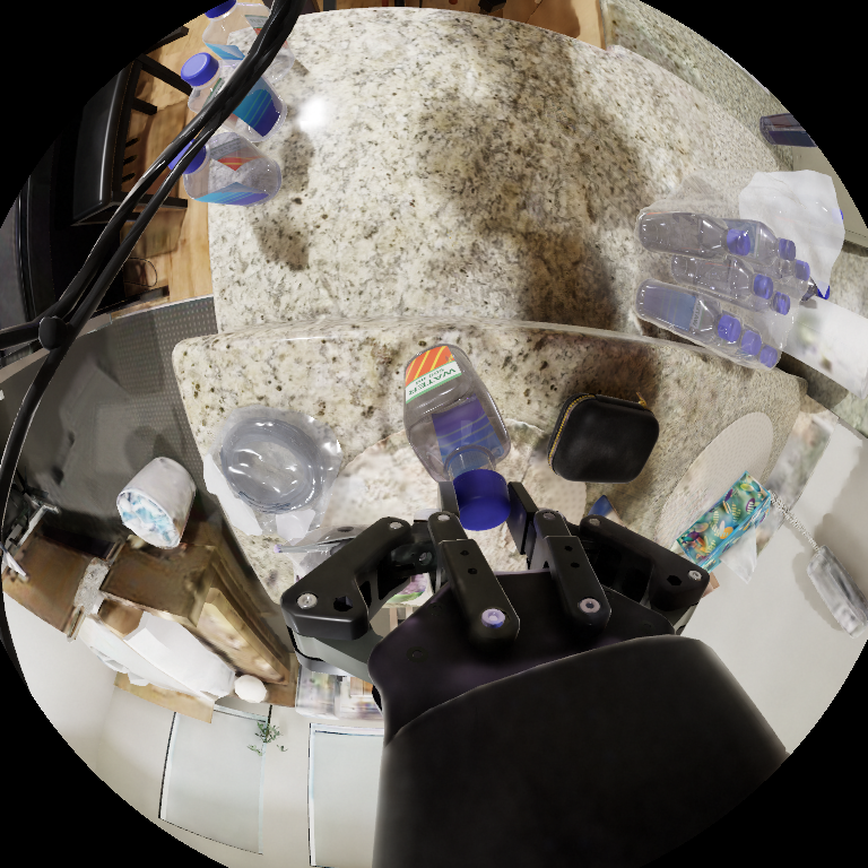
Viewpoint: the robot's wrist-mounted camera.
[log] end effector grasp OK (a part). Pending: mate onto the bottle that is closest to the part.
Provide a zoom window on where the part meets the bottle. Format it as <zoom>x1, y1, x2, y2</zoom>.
<zoom>410, 420, 530, 540</zoom>
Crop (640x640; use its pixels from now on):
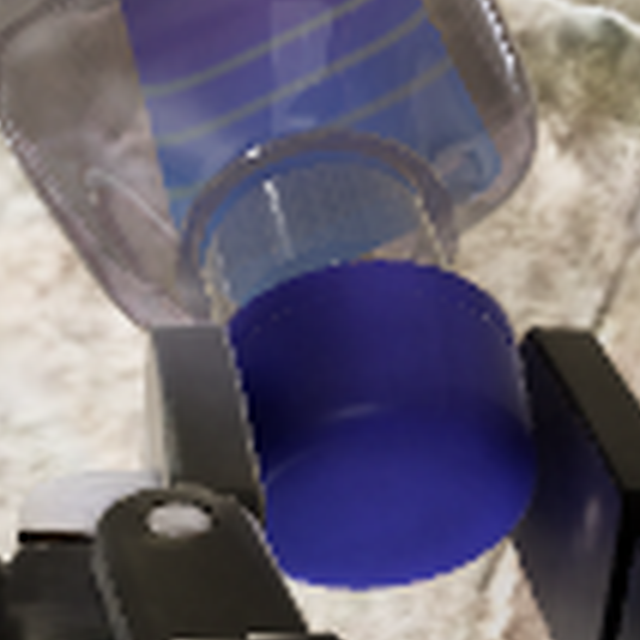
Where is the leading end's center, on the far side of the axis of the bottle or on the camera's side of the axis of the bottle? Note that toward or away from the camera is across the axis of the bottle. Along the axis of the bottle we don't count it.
camera's side
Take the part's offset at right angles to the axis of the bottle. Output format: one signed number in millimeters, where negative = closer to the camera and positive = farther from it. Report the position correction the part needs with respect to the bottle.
2.8
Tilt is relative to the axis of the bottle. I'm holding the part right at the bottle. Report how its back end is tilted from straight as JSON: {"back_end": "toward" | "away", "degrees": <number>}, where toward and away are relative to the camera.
{"back_end": "away", "degrees": 6}
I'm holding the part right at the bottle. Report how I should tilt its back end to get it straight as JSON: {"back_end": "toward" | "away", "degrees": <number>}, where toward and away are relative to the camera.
{"back_end": "toward", "degrees": 6}
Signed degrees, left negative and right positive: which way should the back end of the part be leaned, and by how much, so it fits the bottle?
+8°
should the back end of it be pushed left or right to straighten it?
right
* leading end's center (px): (361, 366)
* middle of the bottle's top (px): (345, 339)
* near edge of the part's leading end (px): (326, 262)
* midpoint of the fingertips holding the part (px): (361, 417)
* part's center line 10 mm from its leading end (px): (372, 445)
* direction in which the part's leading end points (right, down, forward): [-0.01, -0.63, 0.77]
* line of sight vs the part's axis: 49°
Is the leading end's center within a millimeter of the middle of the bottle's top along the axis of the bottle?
no
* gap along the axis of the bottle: 7.7 mm
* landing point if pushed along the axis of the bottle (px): (345, 317)
